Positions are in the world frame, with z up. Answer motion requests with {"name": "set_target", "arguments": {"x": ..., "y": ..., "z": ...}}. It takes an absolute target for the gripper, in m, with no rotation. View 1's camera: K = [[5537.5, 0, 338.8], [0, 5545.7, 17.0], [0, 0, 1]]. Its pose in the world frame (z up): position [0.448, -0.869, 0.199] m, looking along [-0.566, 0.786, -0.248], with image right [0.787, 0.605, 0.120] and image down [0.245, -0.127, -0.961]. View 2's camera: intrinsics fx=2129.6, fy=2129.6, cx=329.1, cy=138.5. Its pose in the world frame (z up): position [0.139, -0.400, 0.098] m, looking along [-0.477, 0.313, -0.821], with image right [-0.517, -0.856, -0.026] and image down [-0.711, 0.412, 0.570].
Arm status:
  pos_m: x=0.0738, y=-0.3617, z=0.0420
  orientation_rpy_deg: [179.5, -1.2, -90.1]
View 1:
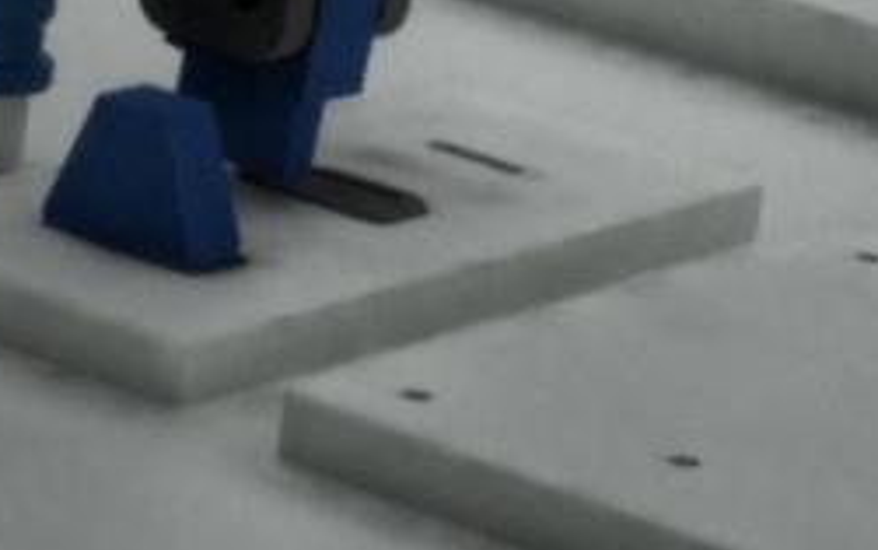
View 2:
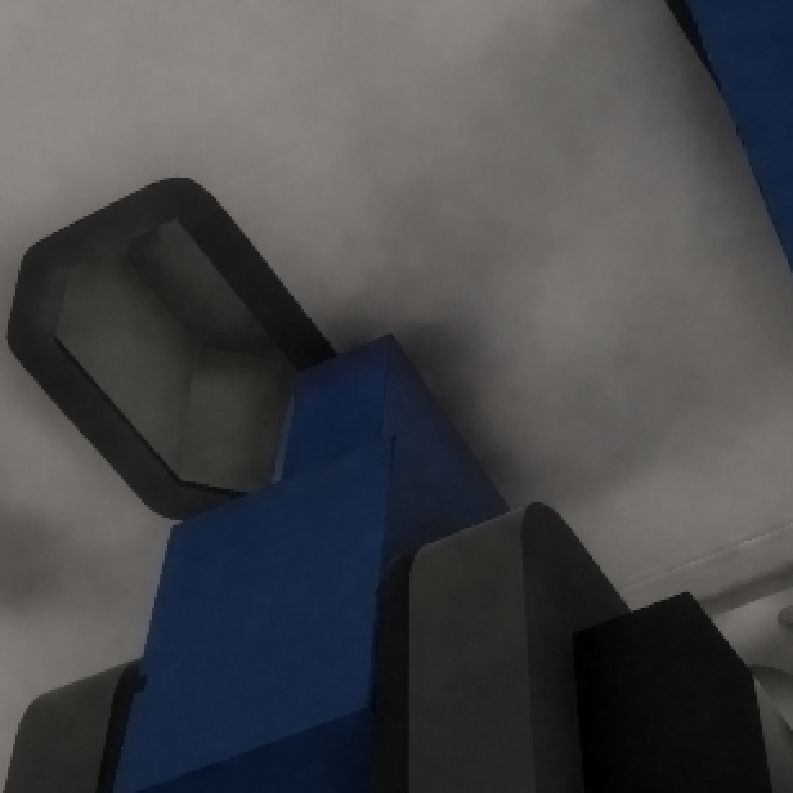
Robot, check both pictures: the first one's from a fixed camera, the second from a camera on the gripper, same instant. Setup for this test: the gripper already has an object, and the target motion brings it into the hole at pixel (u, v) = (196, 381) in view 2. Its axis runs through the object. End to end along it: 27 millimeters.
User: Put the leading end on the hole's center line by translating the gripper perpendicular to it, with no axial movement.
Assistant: {"name": "set_target", "arguments": {"x": 0.0832, "y": -0.3544, "z": 0.0420}}
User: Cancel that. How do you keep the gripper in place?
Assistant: {"name": "set_target", "arguments": {"x": 0.0738, "y": -0.3617, "z": 0.0420}}
